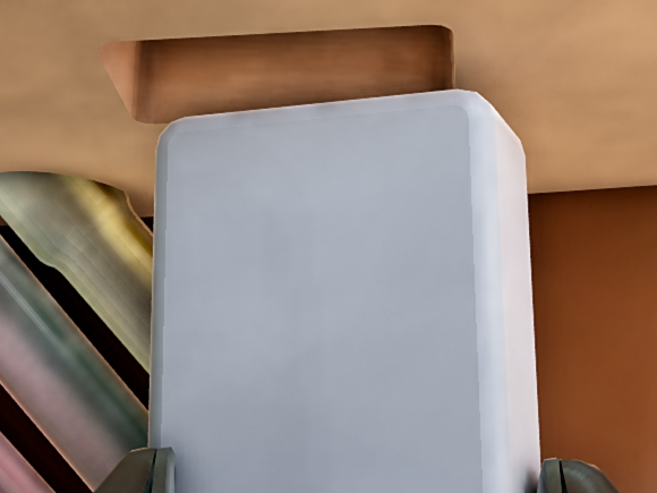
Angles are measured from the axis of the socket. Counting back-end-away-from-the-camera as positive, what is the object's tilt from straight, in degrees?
9.4 degrees

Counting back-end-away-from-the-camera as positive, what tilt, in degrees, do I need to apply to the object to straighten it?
-9.4 degrees

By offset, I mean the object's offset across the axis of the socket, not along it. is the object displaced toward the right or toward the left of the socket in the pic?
toward the right

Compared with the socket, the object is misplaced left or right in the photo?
Right
